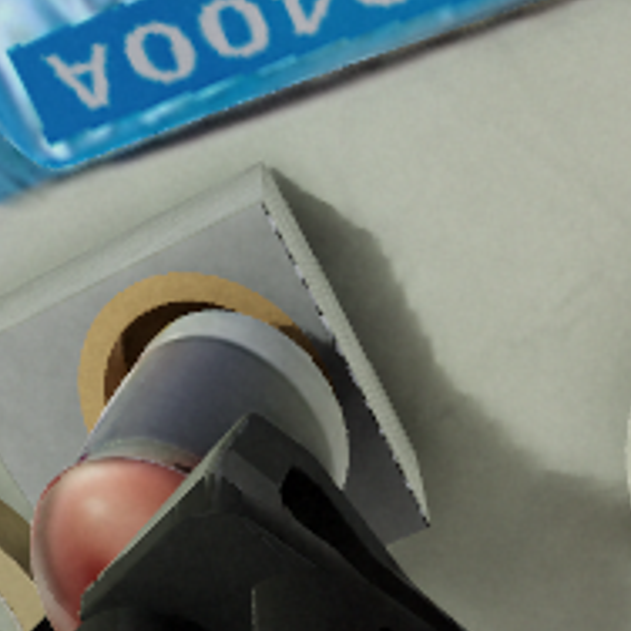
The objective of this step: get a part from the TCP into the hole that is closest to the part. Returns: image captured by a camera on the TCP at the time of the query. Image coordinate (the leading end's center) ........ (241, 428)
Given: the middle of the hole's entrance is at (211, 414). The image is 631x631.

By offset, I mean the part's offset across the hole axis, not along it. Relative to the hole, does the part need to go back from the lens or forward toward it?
Back from the lens, 3.4 mm.
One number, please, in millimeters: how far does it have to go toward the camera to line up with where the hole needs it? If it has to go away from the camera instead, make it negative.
-3.4 mm
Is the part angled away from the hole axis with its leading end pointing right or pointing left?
right
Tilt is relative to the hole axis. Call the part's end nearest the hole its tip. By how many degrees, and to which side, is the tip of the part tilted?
9° to the right
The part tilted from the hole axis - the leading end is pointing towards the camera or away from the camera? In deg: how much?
3° away
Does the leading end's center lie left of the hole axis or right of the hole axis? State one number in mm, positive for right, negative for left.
+6.2
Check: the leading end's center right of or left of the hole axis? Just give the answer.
right
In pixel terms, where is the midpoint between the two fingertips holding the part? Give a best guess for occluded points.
(194, 520)
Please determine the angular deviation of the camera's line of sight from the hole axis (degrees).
24
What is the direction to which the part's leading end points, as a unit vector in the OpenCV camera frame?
[0.29, -0.34, 0.90]
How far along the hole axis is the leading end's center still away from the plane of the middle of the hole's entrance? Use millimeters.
12.9 mm
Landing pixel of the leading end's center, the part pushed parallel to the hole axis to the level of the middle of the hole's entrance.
(243, 402)
